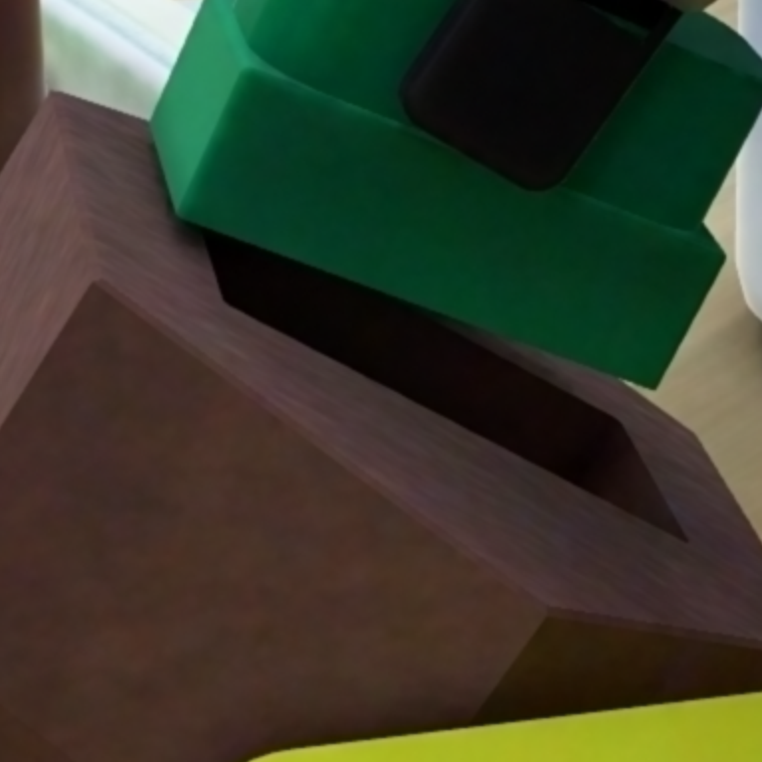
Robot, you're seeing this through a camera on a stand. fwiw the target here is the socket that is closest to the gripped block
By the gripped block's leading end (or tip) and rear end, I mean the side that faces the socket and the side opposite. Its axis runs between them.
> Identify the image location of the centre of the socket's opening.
(438, 366)

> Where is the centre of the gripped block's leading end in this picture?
(400, 254)

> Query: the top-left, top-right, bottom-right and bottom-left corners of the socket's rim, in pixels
(188, 189), (619, 420), (691, 545), (223, 302)

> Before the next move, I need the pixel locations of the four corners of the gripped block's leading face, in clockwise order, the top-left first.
(147, 119), (594, 287), (658, 392), (176, 216)

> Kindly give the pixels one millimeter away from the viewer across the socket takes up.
2.2

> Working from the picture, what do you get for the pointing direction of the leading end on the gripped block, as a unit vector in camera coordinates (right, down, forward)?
[-0.42, 0.83, 0.36]

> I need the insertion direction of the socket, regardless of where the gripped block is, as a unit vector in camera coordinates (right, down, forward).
[-0.54, 0.79, 0.31]

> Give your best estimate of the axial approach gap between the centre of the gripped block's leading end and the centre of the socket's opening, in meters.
0.0064

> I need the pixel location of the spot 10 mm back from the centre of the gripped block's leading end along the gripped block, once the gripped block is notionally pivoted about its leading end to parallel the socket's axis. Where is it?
(446, 187)

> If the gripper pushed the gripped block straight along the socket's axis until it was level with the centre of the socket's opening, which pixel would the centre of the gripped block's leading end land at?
(372, 297)

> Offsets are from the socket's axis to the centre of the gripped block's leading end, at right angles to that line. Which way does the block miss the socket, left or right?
left

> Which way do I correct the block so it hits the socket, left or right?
right

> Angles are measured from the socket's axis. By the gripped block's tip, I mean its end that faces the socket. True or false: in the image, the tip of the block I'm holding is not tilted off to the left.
True

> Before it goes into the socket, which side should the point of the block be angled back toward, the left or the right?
It should be angled back toward the left.

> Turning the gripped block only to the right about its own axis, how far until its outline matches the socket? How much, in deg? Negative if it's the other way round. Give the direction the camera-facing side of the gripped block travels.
0.0

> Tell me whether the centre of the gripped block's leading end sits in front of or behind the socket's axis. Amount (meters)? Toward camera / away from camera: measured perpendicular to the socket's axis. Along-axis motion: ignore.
0.0091 m behind

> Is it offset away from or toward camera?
Away

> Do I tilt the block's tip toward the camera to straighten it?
Yes.

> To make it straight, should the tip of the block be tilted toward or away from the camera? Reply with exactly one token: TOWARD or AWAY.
TOWARD

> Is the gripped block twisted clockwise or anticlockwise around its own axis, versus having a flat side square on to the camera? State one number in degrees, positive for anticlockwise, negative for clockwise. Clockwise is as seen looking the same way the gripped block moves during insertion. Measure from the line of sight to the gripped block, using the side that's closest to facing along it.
+19.7
